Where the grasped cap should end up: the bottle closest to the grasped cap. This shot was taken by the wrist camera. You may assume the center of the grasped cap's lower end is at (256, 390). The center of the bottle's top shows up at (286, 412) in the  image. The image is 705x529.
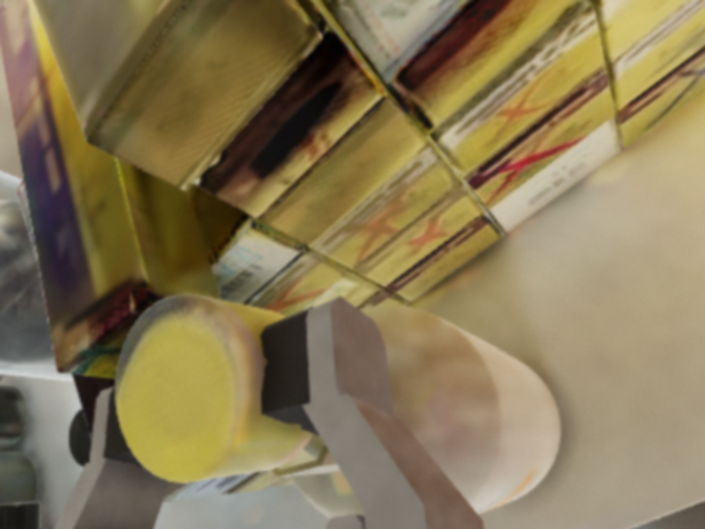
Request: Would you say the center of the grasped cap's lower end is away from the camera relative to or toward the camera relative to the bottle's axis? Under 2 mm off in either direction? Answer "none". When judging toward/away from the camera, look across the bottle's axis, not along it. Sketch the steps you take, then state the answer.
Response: Leading end at (256, 390), bottle at (286, 412)
Gap along the axis ≈ 7.2 mm
Pushed straight on, it lands at (276, 392)
Its miss has a component of 11.8 px away from the camera
Scale that way ≈ 3.72 px/mm
Offset = 11.8 / 3.72 = 3.2 mm
Answer: away
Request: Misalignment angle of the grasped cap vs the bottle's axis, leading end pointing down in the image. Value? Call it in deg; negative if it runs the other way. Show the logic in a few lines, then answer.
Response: Leading end at (256, 390)
20 mm back along its center line: (190, 388)
If it were straight, that would be at (190, 381)
The difference has a component of 6.5 px down in the image
At about 5.46 px/mm, that's 6.5 / 5.46 = 1.2 mm
Its back end leans asin(1.2 / 20) = 3° that way, so its leading end points up in the image
Answer: -3
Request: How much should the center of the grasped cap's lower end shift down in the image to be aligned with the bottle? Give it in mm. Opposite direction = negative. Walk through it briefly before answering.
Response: Leading end at (256, 390), bottle at (286, 412)
Gap along the axis ≈ 7.2 mm
Pushed straight on, it lands at (276, 392)
Its miss has a component of 18.6 px up in the image
Scale that way ≈ 4.54 px/mm
Offset = 18.6 / 4.54 = 4.1 mm
Answer: 4.1
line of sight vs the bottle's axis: 34°
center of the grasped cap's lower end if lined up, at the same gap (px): (266, 410)
